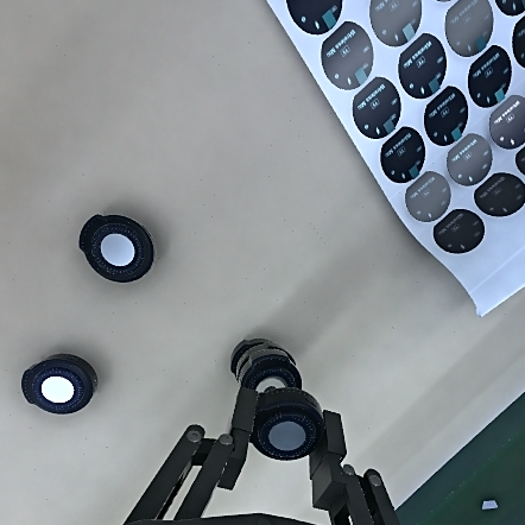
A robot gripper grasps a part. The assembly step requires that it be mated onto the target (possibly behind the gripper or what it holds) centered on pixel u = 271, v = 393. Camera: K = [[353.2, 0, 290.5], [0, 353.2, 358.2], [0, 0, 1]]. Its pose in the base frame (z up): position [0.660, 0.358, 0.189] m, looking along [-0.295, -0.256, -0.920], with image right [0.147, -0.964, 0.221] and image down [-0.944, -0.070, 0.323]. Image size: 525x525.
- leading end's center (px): (284, 416)
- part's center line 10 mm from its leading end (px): (284, 432)
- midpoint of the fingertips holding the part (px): (284, 420)
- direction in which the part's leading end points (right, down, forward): [-0.03, -0.47, 0.88]
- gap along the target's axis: 20 mm
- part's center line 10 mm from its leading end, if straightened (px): (289, 428)
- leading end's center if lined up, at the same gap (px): (279, 413)
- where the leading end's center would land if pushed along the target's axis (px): (275, 395)
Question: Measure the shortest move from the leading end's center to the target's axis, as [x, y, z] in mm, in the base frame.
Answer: [1.1, 2.1, 0.0]
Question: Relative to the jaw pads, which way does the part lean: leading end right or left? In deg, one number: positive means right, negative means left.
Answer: 0
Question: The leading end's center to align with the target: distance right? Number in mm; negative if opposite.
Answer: -1
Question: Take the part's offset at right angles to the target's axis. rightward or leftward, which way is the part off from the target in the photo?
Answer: rightward
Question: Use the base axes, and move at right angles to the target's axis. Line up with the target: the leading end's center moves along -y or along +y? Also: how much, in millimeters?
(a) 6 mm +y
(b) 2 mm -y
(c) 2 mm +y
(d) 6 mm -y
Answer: c
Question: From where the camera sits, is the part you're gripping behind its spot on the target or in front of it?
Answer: Behind
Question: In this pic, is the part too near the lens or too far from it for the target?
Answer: Too far
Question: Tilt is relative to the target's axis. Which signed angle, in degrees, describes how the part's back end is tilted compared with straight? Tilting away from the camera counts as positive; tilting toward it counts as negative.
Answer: +5°
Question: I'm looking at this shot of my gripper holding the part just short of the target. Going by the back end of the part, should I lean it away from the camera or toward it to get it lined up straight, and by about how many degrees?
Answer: Toward the camera, 5°
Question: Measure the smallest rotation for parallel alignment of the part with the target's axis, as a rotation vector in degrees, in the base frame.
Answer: [9, 10, 0]
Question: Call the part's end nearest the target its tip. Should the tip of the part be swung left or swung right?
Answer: It should be swung left.
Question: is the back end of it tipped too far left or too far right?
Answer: left
